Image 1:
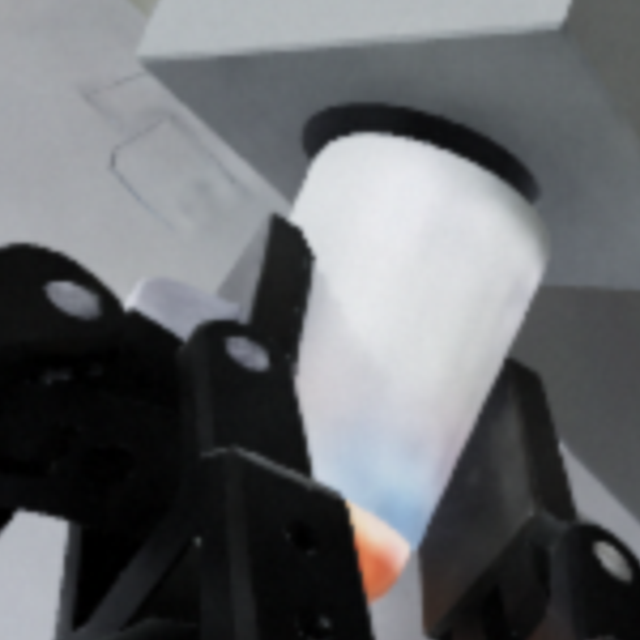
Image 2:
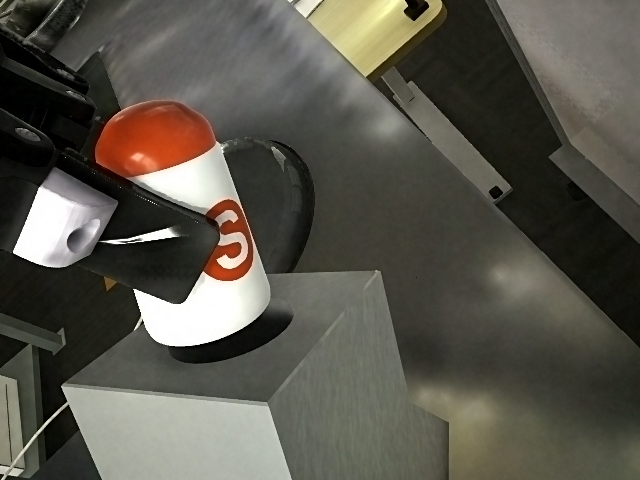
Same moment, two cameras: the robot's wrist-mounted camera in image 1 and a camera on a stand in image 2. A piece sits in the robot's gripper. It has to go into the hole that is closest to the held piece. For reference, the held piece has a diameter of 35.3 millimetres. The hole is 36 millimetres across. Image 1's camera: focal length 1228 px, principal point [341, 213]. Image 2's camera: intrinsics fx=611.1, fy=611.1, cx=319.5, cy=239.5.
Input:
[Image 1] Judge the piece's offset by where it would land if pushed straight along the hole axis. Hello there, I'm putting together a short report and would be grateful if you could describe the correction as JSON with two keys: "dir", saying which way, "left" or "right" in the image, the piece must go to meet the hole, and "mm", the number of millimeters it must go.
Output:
{"dir": "left", "mm": 3}
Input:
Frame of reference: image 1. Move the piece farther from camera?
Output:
Yes
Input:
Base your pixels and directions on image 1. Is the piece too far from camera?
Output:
No
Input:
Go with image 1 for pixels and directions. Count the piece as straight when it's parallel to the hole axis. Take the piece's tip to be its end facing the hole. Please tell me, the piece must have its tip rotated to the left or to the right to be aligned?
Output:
To the left.
